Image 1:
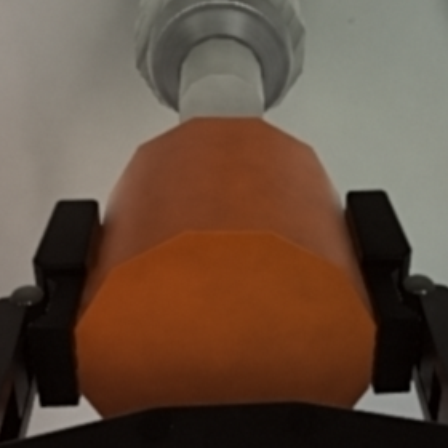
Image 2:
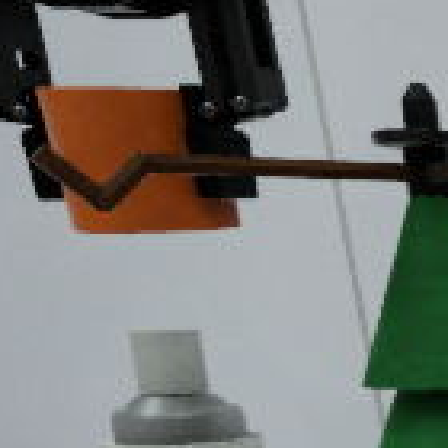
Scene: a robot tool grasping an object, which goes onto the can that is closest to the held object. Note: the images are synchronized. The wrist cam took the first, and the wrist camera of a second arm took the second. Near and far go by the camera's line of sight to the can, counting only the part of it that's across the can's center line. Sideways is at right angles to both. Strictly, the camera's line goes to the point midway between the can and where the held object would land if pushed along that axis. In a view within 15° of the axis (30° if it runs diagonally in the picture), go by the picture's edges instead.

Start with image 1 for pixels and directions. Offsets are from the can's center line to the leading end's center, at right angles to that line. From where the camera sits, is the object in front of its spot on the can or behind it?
behind

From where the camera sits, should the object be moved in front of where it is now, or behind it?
in front

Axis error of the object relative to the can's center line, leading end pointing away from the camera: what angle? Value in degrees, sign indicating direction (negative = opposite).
6

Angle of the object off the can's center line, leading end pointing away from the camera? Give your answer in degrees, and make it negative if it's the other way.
6

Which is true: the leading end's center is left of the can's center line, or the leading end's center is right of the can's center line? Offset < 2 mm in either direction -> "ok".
ok

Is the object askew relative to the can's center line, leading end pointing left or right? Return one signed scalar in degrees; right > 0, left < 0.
0
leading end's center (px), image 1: (225,221)
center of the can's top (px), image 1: (221,113)
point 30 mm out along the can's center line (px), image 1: (222,190)
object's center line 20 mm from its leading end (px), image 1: (226,281)
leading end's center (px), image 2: (160,228)
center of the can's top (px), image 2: (163,329)
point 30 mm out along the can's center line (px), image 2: (146,228)
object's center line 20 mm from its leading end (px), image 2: (144,160)
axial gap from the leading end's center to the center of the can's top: 3.02 cm
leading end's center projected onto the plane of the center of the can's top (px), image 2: (178,328)
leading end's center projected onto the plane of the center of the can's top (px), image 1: (223,140)
